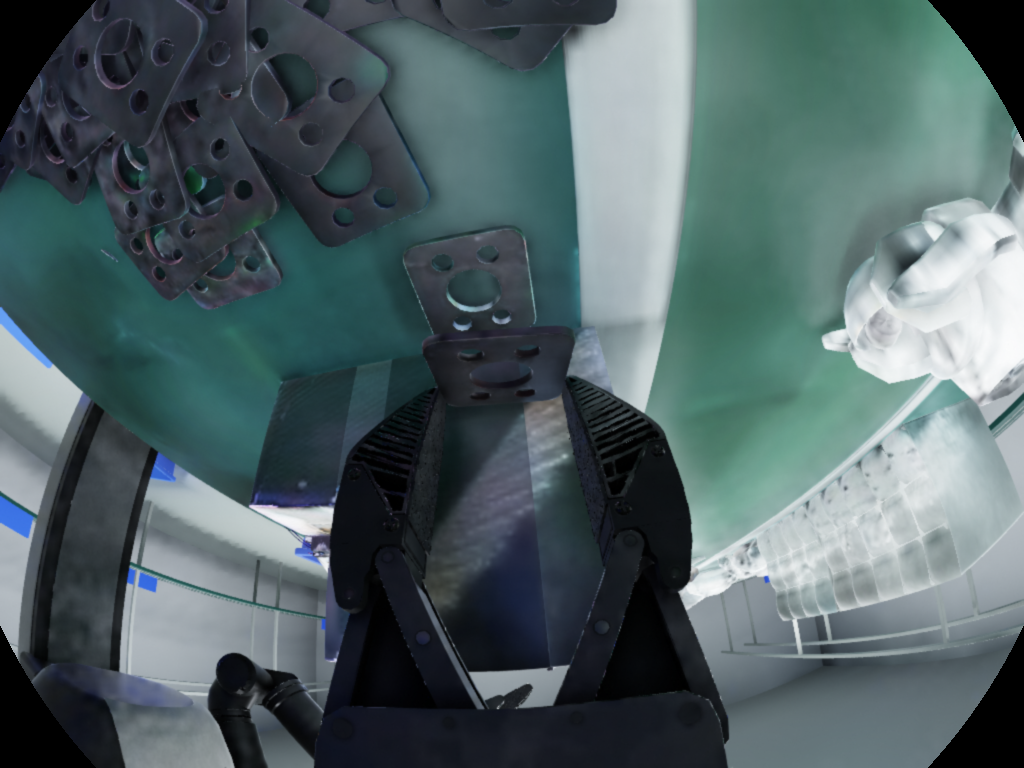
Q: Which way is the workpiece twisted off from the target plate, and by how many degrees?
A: Clockwise, 7°
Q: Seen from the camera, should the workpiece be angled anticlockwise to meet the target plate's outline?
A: Yes
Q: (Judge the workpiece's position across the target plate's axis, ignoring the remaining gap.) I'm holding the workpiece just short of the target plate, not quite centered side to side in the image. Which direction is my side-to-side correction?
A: Leftward.
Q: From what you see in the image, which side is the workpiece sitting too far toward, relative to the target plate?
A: The right
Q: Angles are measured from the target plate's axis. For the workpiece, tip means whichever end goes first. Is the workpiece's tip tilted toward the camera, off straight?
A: Yes.
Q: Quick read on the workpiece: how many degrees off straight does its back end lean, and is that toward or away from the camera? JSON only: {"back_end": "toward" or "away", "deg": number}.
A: {"back_end": "away", "deg": 13}
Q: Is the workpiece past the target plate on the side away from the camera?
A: Yes
